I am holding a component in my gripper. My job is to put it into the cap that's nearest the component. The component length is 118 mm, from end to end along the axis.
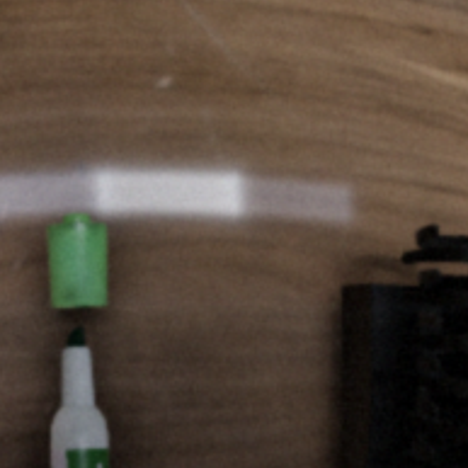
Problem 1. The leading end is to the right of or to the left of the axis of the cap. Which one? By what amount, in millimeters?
Left, 0.6 mm
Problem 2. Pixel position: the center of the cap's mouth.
(79, 306)
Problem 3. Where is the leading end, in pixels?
(78, 326)
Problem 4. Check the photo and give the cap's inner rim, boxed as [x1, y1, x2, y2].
[62, 306, 96, 307]
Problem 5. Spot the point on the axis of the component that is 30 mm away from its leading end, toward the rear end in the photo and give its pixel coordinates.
(82, 431)
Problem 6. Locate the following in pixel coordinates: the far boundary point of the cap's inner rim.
(79, 307)
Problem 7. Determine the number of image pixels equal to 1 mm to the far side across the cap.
0.1
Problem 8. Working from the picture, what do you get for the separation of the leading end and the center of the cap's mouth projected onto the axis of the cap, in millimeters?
5.6 mm
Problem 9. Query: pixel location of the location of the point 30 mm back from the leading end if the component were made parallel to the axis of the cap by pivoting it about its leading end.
(81, 429)
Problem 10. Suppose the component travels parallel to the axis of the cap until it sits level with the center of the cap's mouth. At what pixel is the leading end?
(77, 307)
